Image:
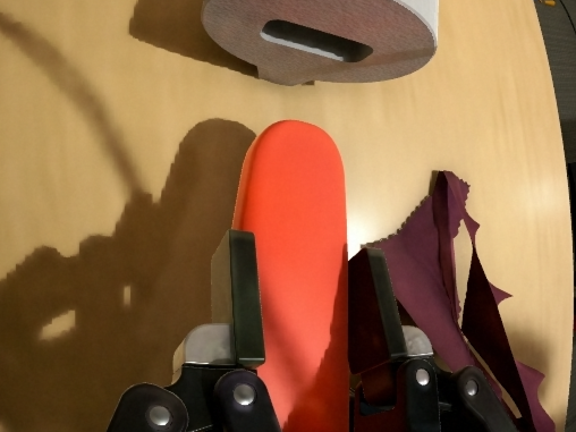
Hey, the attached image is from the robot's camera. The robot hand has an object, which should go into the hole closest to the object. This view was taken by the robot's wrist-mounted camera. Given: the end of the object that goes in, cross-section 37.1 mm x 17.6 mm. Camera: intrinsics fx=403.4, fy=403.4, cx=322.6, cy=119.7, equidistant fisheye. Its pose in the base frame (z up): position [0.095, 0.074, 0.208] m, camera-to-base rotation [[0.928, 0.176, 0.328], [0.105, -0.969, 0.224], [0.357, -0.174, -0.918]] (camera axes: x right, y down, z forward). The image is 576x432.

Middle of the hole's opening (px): (316, 42)
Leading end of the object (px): (296, 128)
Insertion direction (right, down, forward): [0.13, -0.96, 0.23]
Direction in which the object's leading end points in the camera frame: [0.03, -0.89, 0.45]
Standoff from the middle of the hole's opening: 26.8 mm
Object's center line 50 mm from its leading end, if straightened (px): (276, 265)
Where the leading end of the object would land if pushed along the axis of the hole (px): (307, 60)
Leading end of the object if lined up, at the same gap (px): (305, 118)
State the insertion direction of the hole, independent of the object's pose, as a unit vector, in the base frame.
[0.03, 1.00, 0.00]
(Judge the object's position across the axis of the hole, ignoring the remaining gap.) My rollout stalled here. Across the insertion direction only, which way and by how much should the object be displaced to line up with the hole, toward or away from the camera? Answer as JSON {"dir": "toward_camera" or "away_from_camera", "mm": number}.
{"dir": "toward_camera", "mm": 17.5}
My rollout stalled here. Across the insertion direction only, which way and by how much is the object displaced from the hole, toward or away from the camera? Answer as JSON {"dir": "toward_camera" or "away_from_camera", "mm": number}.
{"dir": "away_from_camera", "mm": 17.5}
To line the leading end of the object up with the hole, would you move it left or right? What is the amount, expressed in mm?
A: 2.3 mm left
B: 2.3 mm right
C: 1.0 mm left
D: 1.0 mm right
B
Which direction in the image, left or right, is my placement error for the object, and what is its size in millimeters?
Left, 2.3 mm
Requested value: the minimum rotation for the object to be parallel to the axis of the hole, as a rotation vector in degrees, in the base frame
[14, 0, -1]
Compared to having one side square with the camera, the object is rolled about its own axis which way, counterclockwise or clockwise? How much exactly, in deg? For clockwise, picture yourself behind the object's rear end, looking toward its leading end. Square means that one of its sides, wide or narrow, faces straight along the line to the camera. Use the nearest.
Clockwise, 24 degrees
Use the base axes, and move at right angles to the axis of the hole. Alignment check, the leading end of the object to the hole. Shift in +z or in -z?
+z
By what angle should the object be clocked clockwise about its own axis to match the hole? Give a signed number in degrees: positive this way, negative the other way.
-6
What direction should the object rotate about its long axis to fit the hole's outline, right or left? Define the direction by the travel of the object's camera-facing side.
Left
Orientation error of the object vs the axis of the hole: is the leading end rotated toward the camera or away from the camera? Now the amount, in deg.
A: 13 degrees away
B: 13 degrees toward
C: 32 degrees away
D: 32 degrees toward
A
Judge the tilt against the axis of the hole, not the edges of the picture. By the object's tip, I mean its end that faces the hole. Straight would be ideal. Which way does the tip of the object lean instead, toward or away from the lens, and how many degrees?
Away from the lens, 13°
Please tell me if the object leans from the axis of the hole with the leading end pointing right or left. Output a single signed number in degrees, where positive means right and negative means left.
-5
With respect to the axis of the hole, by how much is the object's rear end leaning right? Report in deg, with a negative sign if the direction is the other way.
5
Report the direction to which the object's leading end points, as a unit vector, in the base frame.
[0.02, 0.97, -0.24]
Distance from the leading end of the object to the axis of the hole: 17.7 mm
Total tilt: 14 degrees
